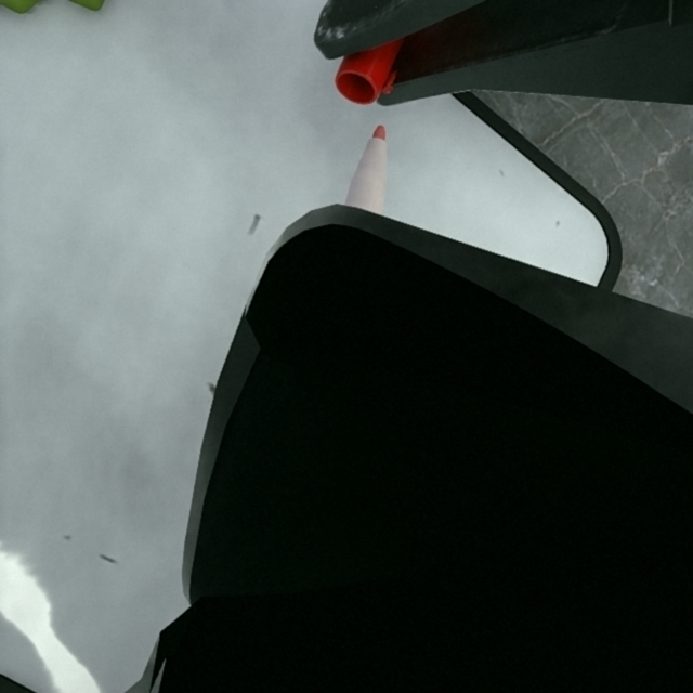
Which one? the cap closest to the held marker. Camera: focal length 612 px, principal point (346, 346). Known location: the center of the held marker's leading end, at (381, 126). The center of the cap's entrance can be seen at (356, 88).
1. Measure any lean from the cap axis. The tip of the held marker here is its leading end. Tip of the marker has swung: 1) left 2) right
1
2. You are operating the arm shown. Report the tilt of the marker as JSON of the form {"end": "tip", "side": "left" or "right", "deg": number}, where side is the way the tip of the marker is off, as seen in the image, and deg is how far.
{"end": "tip", "side": "left", "deg": 9}
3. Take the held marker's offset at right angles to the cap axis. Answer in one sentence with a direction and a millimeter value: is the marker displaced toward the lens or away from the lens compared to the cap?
It is displaced 0.8 mm away from the lens.
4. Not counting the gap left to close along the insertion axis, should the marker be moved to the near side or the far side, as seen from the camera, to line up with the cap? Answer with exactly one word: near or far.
near
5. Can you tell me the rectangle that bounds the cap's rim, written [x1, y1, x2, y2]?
[337, 73, 374, 102]
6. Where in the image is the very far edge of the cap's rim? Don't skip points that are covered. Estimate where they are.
(351, 99)
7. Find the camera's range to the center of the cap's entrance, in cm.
14.8 cm
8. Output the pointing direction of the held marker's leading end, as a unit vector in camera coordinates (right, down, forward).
[0.21, -0.96, 0.21]
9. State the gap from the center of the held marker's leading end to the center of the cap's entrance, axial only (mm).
5.4
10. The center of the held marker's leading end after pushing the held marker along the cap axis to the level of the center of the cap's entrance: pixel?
(389, 106)
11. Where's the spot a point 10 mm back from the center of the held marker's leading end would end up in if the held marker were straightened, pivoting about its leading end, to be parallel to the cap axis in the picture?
(366, 162)
